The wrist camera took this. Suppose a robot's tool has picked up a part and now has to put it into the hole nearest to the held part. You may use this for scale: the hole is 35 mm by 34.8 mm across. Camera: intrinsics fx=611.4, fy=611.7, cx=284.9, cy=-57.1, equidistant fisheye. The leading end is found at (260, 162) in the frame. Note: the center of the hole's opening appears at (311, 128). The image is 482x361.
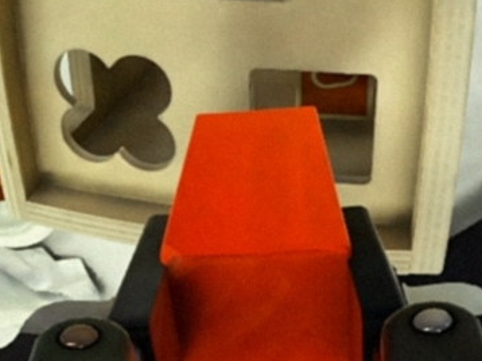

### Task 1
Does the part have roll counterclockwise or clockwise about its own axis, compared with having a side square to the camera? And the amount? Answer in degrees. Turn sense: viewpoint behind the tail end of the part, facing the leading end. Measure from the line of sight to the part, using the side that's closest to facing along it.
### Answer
Counterclockwise, 4°
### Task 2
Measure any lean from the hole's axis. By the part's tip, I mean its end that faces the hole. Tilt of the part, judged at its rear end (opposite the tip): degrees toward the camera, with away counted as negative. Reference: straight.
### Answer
8°
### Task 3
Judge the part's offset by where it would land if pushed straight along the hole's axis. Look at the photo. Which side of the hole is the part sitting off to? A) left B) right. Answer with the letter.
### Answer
A
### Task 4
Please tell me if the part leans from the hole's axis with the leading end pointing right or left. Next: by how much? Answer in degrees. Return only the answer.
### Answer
Left, 10°
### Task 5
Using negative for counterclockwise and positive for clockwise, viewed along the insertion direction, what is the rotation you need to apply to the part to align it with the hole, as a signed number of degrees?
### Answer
+5°
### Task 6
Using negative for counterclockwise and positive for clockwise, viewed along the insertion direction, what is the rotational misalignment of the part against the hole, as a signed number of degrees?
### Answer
-5°
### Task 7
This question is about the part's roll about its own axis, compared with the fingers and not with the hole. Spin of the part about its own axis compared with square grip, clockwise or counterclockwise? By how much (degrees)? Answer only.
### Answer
Counterclockwise, 1°
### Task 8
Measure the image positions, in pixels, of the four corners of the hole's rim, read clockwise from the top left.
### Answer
(249, 67), (377, 74), (370, 184), (252, 175)
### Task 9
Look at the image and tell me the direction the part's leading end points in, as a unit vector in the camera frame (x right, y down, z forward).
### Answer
[-0.05, -0.10, 0.99]
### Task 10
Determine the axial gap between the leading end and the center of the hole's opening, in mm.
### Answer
23.8 mm
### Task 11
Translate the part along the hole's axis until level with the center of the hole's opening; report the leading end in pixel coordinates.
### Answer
(277, 119)
